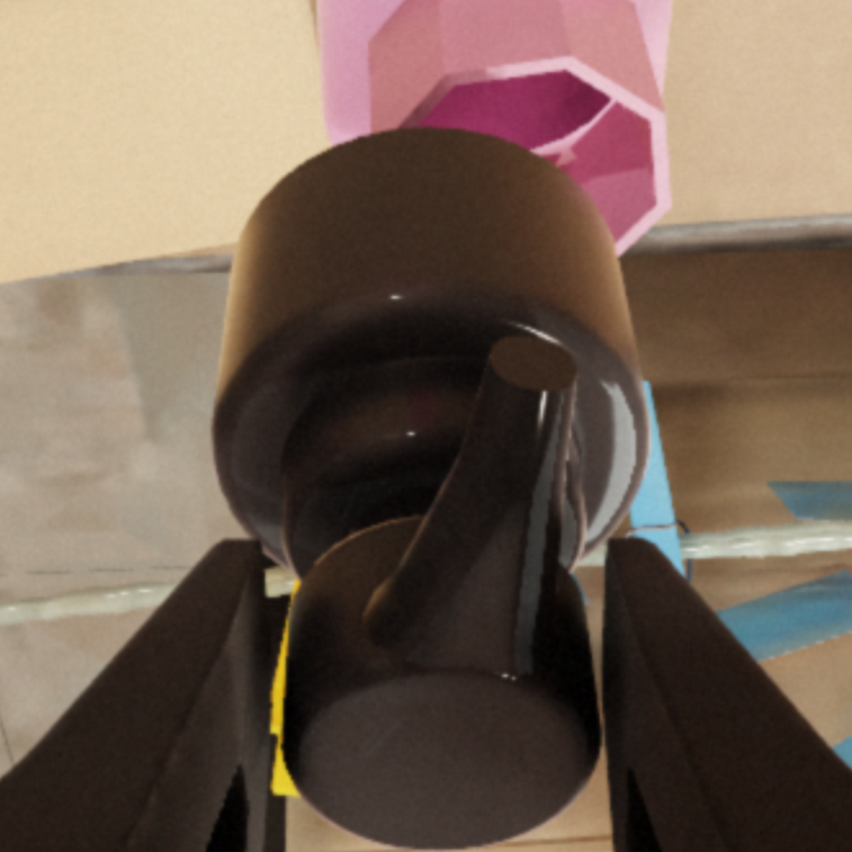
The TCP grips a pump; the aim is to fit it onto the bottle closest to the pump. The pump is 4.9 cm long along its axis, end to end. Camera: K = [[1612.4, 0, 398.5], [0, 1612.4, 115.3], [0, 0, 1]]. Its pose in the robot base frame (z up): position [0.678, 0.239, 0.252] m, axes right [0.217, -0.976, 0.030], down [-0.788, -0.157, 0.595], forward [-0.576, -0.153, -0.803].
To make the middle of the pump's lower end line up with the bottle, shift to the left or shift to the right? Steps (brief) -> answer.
Leading end at (425, 289), bottle at (523, 182)
Gap along the axis ≈ 11.7 mm
Pushed straight on, it lands at (420, 207)
Its miss has a component of 105.6 px to the left
Scale that way ≈ 10.41 px/mm
Offset = 105.6 / 10.41 = 10.1 mm
=> right
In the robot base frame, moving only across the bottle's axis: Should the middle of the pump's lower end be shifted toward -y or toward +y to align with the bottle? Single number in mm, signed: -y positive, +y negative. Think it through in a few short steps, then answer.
Move to the right ≈ 10.1 mm, along [0.32, -0.95, 0.00]
Move further from the camera ≈ -1.8 mm, along [-0.95, -0.32, 0.00]
y: 10.1 × -0.95 + -1.8 × -0.32 = -9.0 mm
=> 9.0
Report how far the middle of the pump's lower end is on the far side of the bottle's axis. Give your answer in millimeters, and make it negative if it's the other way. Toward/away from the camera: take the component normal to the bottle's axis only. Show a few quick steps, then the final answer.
Leading end at (425, 289), bottle at (523, 182)
Gap along the axis ≈ 11.7 mm
Pushed straight on, it lands at (420, 207)
Its miss has a component of 14.3 px further from the camera
Scale that way ≈ 8.03 px/mm
Offset = 14.3 / 8.03 = 1.8 mm
=> 1.8
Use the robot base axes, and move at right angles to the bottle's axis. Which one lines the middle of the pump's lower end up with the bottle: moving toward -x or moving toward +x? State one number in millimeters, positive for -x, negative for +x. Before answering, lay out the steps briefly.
Move to the right ≈ 10.1 mm, along [0.32, -0.95, 0.00]
Move further from the camera ≈ -1.8 mm, along [-0.95, -0.32, 0.00]
x: 10.1 × 0.32 + -1.8 × -0.95 = 4.9 mm
=> -4.9
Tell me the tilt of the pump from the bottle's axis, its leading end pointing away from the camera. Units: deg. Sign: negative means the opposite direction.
4
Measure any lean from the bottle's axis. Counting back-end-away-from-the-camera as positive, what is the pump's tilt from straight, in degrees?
-4 degrees
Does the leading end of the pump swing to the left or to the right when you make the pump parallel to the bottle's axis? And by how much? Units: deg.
left, 1 degree
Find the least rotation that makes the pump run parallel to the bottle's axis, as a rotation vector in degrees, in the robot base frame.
[2, -3, 0]
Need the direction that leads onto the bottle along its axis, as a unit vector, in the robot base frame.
[0.00, 0.00, -1.00]
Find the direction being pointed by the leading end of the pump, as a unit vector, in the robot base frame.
[-0.06, -0.04, -1.00]
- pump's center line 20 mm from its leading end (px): (430, 446)
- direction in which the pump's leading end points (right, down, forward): [-0.01, -0.54, 0.84]
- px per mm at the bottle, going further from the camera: 8.1
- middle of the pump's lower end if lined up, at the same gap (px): (535, 263)
